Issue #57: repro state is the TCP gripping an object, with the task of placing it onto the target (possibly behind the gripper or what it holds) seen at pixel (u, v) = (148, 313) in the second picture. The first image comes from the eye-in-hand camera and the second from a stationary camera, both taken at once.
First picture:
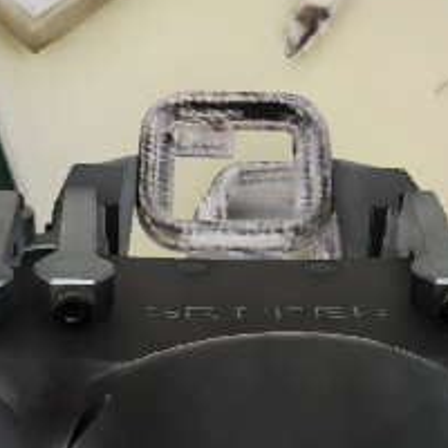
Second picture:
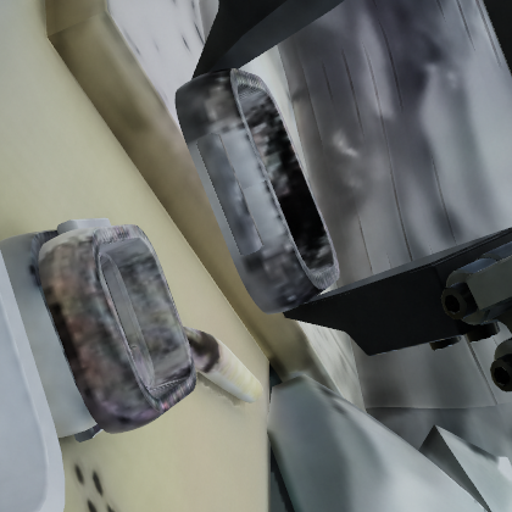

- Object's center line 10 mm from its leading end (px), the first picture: (235, 162)

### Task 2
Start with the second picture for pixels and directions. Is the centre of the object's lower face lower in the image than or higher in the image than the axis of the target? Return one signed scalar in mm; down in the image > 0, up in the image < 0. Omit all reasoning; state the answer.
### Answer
-16.0
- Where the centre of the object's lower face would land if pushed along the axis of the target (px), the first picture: (226, 226)
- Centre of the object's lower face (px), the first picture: (234, 179)

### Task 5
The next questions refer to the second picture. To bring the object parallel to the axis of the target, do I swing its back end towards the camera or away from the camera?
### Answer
Away

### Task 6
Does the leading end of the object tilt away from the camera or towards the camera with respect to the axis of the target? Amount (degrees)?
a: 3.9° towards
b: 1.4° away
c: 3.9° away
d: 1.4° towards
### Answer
c
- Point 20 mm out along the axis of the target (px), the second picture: (234, 282)

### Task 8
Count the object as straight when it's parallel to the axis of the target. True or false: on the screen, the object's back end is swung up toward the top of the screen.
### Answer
True
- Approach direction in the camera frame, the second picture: [-0.91, 0.32, 0.28]
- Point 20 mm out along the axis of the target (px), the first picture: (292, 196)
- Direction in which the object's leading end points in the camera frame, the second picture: [-0.88, 0.34, 0.34]
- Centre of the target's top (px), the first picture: (282, 230)
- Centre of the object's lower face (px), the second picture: (238, 200)
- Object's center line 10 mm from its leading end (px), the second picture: (281, 181)
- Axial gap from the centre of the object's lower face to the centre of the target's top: 26.6 mm
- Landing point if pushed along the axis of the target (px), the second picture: (124, 243)
